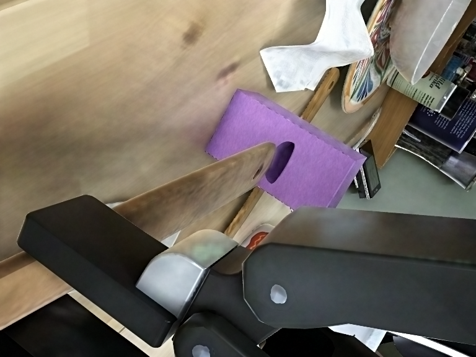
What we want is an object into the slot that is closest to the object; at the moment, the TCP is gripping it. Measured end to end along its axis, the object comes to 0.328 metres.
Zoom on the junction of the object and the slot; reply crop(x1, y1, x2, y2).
crop(140, 10, 370, 240)
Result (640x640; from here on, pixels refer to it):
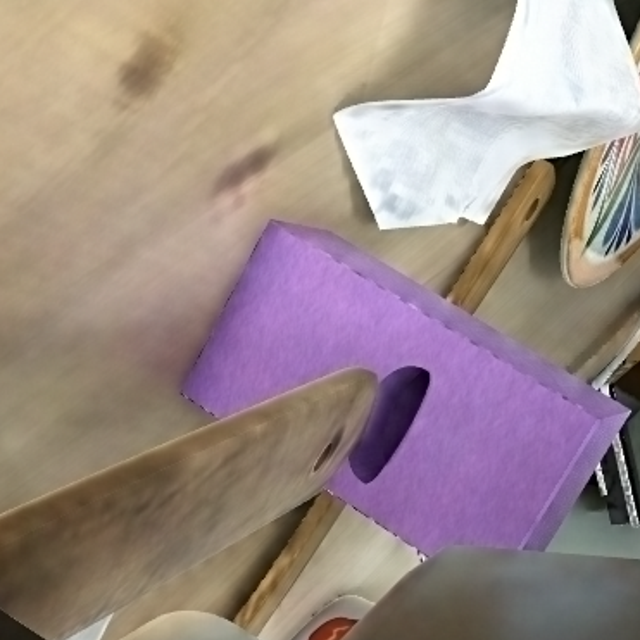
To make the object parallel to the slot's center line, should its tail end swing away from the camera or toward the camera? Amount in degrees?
2 degrees away
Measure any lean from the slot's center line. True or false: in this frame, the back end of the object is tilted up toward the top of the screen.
False
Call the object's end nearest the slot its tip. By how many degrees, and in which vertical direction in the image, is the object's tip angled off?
5° up
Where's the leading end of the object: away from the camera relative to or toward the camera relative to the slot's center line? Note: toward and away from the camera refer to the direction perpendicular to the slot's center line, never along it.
Toward
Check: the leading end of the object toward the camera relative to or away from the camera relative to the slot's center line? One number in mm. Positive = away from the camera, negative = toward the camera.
-7.5
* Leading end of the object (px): (339, 422)
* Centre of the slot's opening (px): (384, 420)
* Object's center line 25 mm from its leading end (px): (296, 442)
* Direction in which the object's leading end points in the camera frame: [0.34, -0.17, 0.92]
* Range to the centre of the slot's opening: 31.7 cm
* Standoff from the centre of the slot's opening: 47.8 mm
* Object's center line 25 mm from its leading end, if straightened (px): (289, 430)
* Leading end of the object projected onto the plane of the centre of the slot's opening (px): (415, 410)
